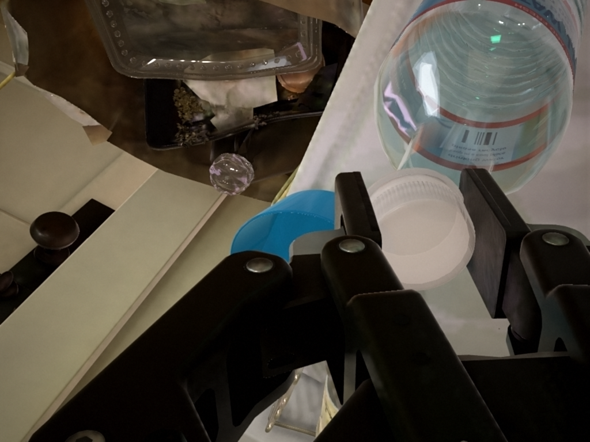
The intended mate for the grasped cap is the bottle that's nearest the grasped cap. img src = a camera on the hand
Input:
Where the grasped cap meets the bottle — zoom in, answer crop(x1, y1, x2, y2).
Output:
crop(360, 100, 560, 300)
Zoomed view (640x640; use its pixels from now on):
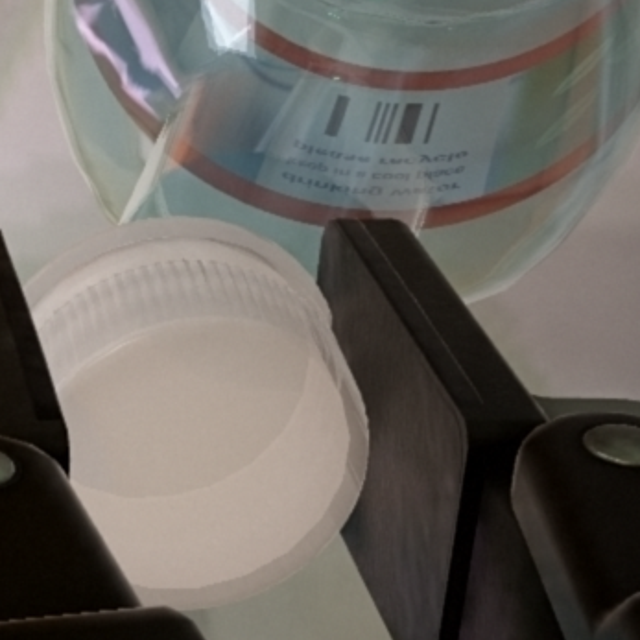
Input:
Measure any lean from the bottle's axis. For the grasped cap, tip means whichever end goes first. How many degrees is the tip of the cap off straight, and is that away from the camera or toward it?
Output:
12°, away from the camera
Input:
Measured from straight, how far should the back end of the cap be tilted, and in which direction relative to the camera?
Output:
12°, away from the camera
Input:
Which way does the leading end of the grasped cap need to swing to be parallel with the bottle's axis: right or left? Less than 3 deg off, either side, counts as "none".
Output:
right
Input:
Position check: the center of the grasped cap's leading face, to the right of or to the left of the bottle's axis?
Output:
left
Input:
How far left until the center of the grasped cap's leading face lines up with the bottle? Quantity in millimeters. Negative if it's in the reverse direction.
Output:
-4.3
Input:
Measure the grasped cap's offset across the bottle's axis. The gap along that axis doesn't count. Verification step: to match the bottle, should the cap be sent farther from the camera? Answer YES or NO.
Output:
NO
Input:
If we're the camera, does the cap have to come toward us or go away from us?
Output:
toward us
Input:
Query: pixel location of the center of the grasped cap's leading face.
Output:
[160, 374]
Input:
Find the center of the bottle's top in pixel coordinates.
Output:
[253, 278]
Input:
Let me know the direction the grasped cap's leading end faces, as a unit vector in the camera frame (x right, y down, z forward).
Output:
[-0.02, -0.51, 0.86]
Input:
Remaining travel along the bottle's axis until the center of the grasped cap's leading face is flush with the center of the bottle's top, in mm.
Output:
15.6 mm
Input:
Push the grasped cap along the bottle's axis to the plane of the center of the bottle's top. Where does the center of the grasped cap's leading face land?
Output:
[202, 270]
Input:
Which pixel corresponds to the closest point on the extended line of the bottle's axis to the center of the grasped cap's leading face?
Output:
[214, 383]
